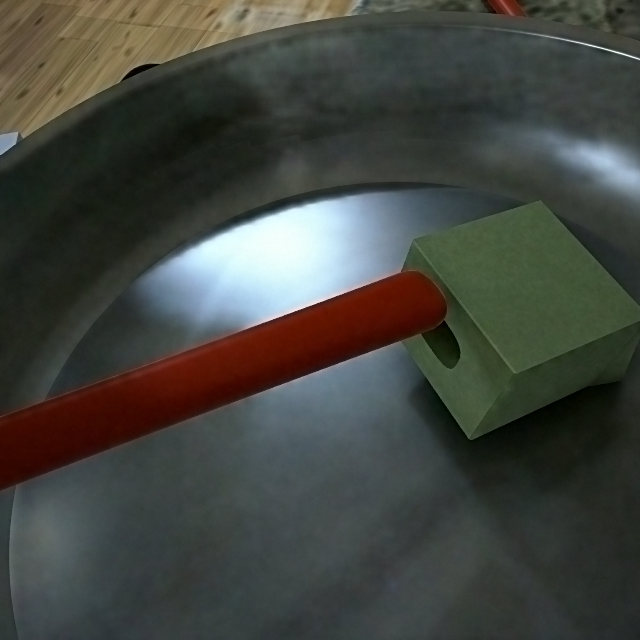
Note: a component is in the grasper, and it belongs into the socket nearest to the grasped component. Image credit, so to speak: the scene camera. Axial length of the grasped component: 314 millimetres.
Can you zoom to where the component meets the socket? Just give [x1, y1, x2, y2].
[200, 40, 560, 400]
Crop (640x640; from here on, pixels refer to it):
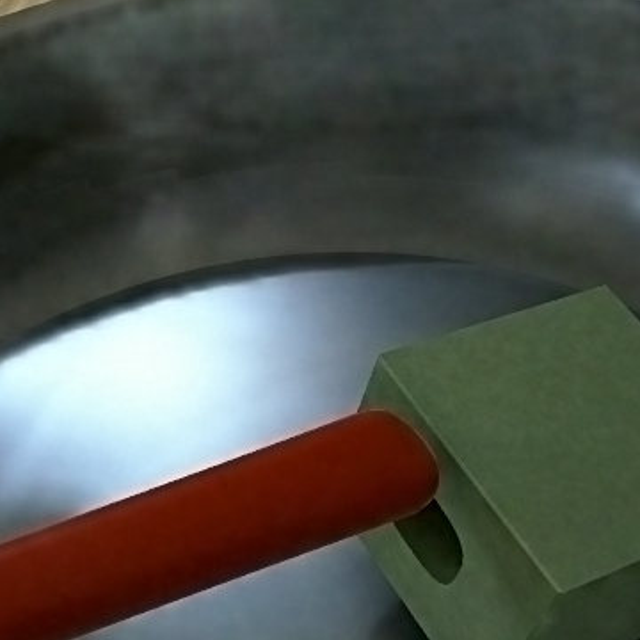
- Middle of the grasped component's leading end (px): (420, 449)
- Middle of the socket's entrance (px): (420, 521)
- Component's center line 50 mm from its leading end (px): (106, 565)
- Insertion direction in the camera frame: [0.87, -0.30, 0.40]
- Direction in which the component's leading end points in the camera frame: [0.86, -0.31, 0.42]
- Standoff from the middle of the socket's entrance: 5.2 mm
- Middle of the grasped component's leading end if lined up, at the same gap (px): (392, 531)
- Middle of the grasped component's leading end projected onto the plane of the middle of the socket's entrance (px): (449, 439)
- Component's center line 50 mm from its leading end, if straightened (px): (102, 561)

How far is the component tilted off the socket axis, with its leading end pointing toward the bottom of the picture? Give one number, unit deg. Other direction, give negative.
-0.8

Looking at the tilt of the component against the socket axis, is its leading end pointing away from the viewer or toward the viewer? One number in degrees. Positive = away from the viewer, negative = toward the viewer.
1.1

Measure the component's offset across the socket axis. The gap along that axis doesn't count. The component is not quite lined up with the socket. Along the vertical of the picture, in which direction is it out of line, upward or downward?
Upward

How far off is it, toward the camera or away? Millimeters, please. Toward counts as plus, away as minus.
+15.2 mm

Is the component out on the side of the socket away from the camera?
No
